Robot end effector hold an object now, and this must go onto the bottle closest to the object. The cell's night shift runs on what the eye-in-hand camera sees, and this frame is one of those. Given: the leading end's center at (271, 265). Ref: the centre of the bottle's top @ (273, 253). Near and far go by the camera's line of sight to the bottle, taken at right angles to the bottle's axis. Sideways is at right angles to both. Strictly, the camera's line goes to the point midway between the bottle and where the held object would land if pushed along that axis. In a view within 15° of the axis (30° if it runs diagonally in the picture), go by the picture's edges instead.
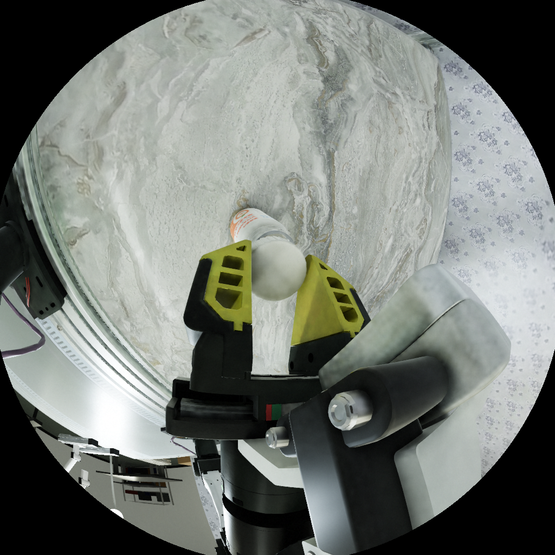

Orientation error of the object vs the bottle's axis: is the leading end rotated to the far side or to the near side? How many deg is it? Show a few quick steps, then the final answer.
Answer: Leading end at (271, 265)
10 mm back along its center line: (274, 269)
If it were straight, that would be at (276, 272)
The difference has a component of 2.4 px to the near side
At about 1.27 px/mm, that's 2.4 / 1.27 = 1.9 mm
Its back end leans asin(1.9 / 10) = 11° that way, so its leading end points to the far side
Answer: 11° to the far side
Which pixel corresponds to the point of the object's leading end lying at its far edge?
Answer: (288, 285)
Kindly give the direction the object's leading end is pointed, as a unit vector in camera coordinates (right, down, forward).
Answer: [-0.27, -0.34, 0.90]
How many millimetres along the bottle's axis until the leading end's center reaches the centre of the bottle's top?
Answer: 11.1 mm
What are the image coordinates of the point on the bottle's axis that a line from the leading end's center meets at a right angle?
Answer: (279, 259)
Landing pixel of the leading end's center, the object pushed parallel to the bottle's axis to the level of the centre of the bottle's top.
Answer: (266, 259)
